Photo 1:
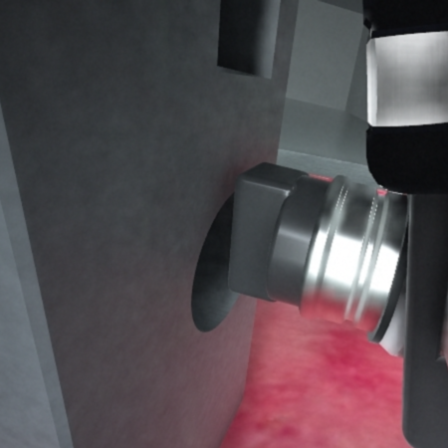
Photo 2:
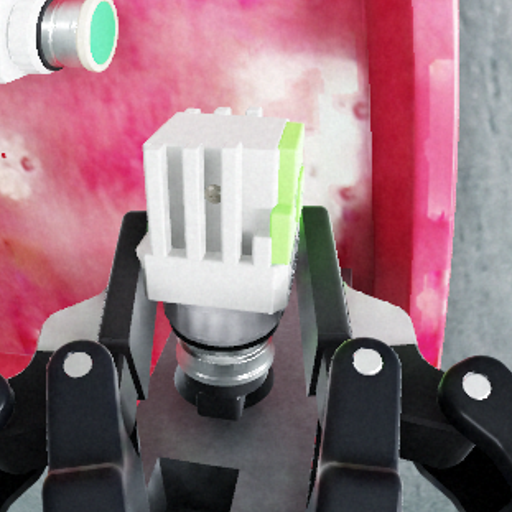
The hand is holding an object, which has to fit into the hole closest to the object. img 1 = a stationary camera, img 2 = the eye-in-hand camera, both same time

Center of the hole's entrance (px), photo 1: x=232, y=258
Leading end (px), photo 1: x=242, y=225
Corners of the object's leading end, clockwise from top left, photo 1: x=232, y=172, x=261, y=159, x=250, y=262, x=224, y=292
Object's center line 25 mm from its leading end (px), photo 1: x=384, y=261
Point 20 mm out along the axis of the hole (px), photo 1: x=333, y=286
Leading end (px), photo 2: x=226, y=391
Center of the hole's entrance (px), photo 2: x=224, y=375
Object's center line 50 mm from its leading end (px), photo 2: x=223, y=223
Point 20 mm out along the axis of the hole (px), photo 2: x=222, y=319
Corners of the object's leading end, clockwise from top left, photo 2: x=213, y=363, x=253, y=368, x=240, y=423, x=196, y=417
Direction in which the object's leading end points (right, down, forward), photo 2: [-0.03, 0.87, 0.50]
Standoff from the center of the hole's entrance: 0.002 m
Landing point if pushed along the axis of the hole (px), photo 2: x=226, y=398
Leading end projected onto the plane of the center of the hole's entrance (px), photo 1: x=230, y=221

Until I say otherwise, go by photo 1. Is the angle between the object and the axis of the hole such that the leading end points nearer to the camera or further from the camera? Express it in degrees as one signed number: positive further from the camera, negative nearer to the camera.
+1

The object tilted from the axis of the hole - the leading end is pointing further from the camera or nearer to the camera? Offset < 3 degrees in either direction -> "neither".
neither

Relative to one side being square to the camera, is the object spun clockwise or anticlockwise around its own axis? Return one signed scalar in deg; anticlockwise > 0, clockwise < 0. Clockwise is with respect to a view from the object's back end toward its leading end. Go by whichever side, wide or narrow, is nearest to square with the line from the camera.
+27

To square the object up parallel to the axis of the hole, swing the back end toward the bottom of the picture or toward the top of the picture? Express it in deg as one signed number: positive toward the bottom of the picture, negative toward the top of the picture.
+1

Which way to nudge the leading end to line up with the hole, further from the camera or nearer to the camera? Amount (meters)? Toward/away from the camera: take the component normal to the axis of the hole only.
Further, 0.006 m

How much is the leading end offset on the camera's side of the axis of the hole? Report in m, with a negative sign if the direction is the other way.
+0.006

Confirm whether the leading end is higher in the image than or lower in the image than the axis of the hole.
Higher

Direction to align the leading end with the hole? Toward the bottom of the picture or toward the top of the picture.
Down
